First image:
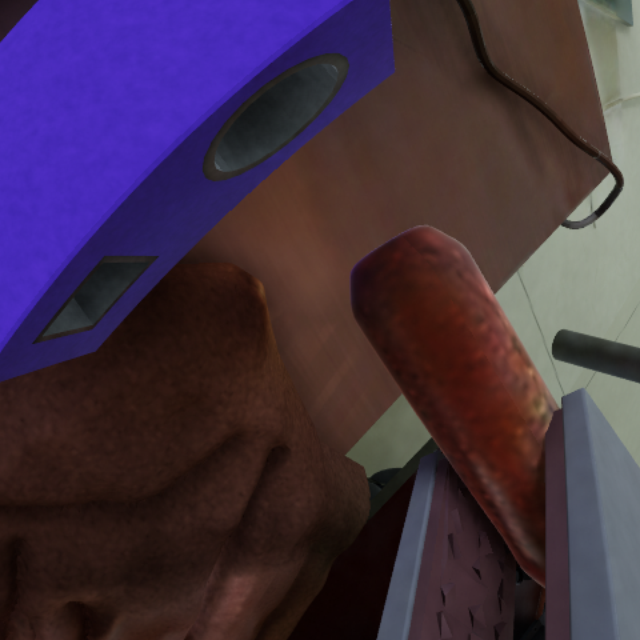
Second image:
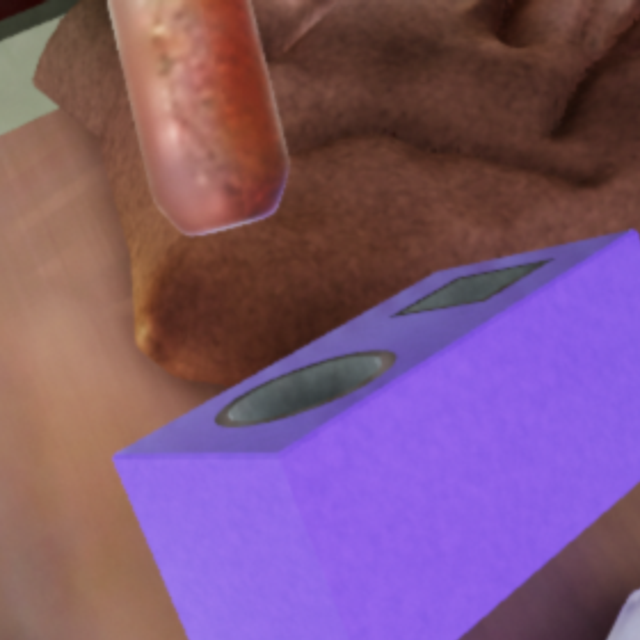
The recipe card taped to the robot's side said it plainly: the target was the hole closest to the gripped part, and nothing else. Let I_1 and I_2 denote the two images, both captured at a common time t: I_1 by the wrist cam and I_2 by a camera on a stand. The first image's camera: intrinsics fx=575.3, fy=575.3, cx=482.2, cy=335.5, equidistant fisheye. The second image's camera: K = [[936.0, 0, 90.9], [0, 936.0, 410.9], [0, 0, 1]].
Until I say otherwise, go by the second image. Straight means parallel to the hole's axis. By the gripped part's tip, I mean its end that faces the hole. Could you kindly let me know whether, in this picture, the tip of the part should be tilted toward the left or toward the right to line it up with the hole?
The tip should be tilted toward the right.
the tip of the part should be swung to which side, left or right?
right
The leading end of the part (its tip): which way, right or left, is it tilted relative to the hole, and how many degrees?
Left, 8°
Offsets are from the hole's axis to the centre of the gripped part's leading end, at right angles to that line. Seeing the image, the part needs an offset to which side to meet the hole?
The right
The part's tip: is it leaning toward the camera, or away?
toward
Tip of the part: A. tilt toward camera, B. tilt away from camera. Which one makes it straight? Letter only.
B
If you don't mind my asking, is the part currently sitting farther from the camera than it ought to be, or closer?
farther
